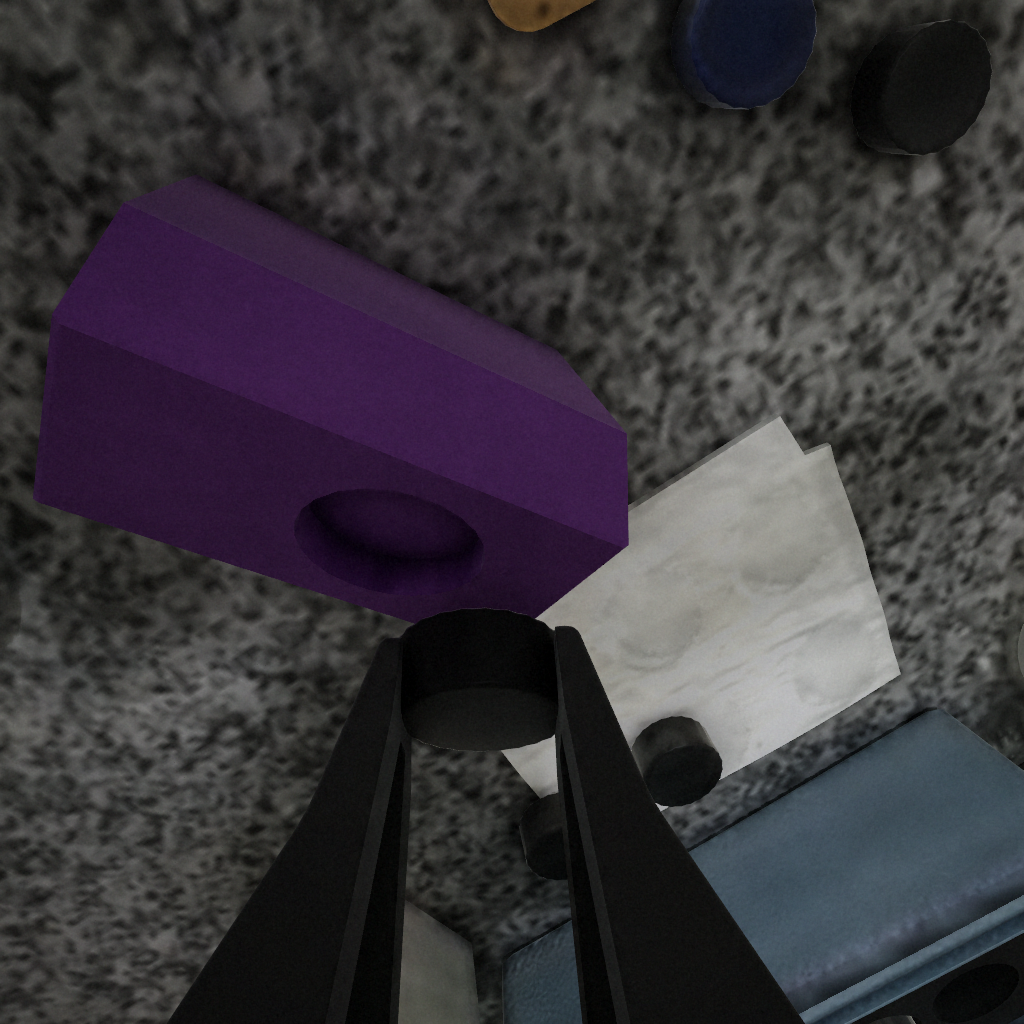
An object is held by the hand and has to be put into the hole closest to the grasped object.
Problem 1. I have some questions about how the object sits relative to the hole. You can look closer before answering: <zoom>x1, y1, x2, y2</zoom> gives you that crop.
<zoom>240, 340, 790, 890</zoom>
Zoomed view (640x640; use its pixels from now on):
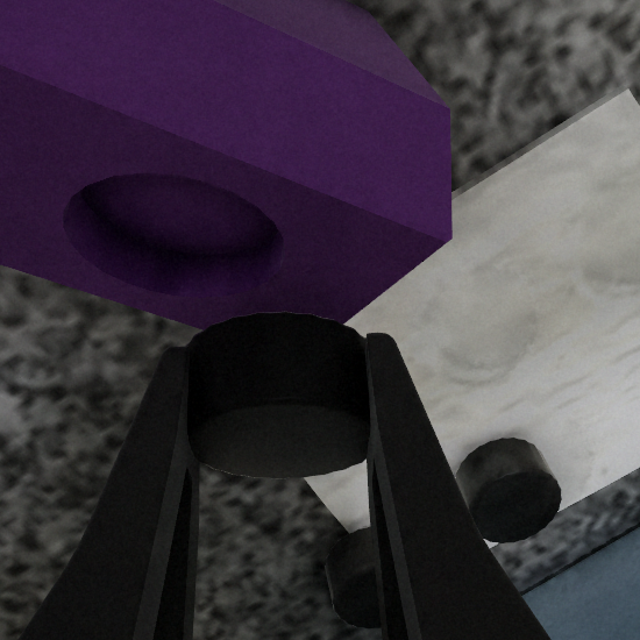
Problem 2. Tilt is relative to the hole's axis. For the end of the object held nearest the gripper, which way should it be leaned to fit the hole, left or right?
left
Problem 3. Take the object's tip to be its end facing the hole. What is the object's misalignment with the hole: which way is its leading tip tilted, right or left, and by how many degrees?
Left, 7 degrees
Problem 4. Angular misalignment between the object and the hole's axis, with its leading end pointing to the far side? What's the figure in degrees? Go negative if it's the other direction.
1
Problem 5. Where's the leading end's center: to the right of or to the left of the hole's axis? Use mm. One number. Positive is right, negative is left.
16.9
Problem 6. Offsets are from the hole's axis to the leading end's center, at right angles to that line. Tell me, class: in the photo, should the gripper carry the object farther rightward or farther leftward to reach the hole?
It should carry it farther leftward.
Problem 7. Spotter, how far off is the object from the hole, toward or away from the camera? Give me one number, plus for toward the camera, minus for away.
-6.0 mm
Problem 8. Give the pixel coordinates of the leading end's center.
(278, 356)
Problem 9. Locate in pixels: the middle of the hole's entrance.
(174, 241)
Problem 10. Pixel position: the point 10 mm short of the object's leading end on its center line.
(280, 423)
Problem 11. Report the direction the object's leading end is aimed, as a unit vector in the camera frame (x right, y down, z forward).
[-0.04, -0.80, 0.60]
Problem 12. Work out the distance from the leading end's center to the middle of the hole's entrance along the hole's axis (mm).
12.6 mm
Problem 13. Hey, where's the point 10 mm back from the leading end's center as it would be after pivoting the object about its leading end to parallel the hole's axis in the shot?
(271, 423)
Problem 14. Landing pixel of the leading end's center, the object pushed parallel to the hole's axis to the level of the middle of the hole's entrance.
(287, 279)
